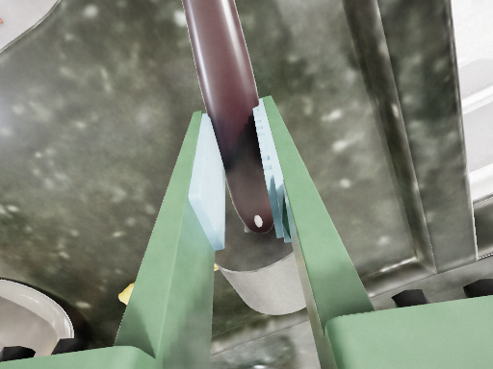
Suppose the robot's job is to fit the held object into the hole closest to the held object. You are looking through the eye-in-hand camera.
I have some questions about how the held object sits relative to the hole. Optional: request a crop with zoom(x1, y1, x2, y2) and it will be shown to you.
zoom(130, 130, 310, 310)
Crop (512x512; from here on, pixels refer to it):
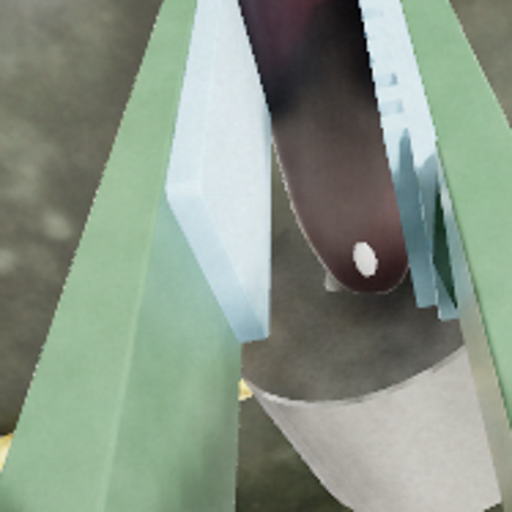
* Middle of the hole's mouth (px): (371, 263)
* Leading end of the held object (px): (375, 287)
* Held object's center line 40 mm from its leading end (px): (325, 76)
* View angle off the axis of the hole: 55 degrees
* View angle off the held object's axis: 49 degrees
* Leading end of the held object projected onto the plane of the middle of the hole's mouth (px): (379, 294)
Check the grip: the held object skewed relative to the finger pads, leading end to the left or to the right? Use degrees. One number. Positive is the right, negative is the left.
0
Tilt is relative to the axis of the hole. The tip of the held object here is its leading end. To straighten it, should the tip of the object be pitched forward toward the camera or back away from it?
The tip should be pitched forward toward the camera.
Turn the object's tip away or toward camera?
toward
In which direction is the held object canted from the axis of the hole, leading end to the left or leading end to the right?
Left
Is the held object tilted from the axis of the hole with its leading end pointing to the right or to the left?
Left
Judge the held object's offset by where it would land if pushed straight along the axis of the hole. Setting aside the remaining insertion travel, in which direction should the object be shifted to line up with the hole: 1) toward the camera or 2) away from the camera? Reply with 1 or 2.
2
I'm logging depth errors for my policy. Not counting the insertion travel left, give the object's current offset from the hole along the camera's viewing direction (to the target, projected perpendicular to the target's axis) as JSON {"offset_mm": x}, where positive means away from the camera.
{"offset_mm": -9}
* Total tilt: 14 degrees
